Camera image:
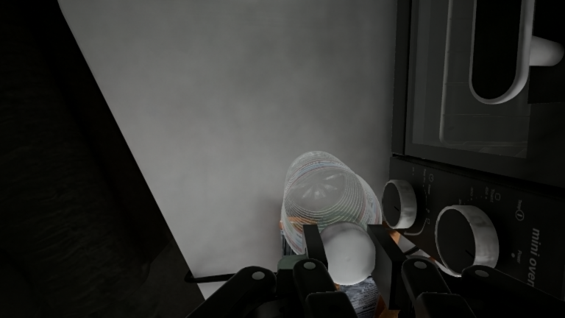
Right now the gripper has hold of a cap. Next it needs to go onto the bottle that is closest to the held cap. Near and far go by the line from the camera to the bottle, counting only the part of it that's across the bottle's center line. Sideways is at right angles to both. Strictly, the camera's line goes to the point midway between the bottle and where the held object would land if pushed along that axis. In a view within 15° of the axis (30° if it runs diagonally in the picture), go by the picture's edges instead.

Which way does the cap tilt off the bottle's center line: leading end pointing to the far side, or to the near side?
Near side
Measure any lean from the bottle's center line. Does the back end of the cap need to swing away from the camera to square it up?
No
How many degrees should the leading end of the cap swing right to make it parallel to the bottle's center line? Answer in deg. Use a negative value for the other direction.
1
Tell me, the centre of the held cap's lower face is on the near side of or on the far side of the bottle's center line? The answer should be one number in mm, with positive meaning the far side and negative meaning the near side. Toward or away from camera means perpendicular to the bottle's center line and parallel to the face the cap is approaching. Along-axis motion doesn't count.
0
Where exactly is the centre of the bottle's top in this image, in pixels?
(339, 238)
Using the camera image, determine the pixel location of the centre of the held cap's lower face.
(343, 248)
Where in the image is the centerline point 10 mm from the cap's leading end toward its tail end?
(347, 257)
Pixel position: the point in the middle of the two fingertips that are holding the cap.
(341, 241)
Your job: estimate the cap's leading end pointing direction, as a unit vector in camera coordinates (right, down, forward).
[-0.02, -0.18, 0.98]
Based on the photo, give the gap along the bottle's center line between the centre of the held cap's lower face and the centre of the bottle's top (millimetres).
13
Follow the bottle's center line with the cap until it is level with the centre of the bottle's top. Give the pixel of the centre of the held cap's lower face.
(339, 238)
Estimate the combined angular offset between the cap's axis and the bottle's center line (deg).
4
